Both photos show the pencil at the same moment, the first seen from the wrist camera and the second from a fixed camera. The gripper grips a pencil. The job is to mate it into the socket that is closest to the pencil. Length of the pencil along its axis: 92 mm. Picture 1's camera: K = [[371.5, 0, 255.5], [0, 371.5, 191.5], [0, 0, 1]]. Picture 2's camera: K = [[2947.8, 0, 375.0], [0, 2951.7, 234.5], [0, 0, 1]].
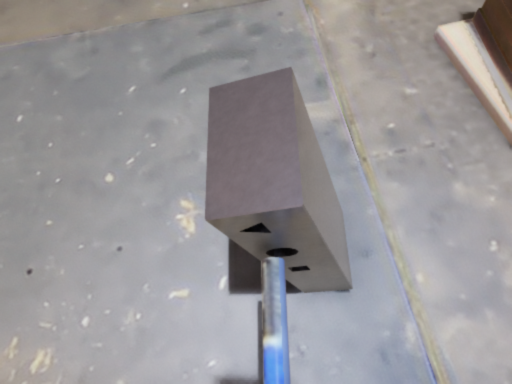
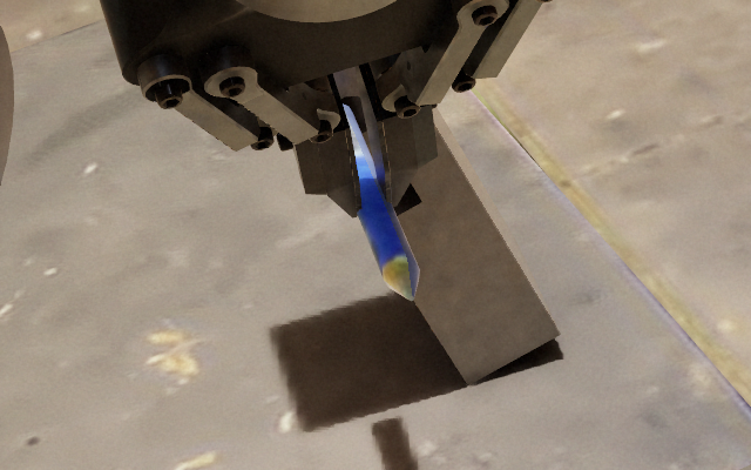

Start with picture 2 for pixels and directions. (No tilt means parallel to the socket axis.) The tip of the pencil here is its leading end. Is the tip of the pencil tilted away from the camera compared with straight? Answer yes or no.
yes

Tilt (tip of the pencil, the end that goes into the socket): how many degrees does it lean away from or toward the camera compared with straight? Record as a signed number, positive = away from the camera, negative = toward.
5°

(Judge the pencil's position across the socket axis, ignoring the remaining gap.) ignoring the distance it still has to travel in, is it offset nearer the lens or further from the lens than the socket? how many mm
nearer the lens, 4 mm

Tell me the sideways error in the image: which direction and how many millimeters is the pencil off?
Left, 3 mm
